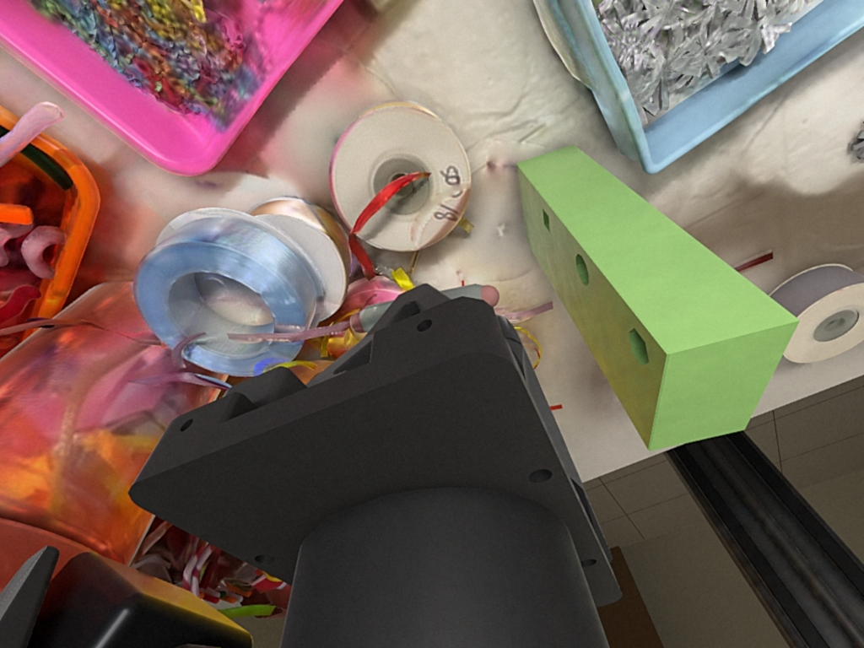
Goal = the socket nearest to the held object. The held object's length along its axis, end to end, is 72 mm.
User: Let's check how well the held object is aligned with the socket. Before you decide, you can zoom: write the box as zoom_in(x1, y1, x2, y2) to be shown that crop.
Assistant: zoom_in(460, 190, 640, 370)
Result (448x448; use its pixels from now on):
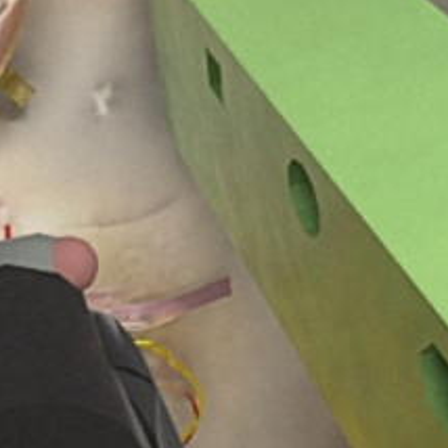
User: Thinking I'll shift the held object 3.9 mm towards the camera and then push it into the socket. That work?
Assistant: Not yet. That move goes the wrong way. Tilt the held object's tail end 5° down in the image and 22° towards the camera, pivoting on its leading end. Move the held object 3.9 mm away from the camera. Then slide it straight in.
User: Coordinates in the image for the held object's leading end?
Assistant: [96, 260]
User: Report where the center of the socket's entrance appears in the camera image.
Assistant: [303, 198]
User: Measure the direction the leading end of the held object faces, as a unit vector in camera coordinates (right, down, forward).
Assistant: [0.87, -0.15, -0.47]
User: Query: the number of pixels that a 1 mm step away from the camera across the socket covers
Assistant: 2.0
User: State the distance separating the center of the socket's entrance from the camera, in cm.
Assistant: 15.4 cm
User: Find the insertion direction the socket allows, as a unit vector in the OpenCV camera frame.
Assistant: [0.96, -0.27, -0.12]
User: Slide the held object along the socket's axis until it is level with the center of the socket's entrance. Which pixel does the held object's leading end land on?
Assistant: [311, 198]
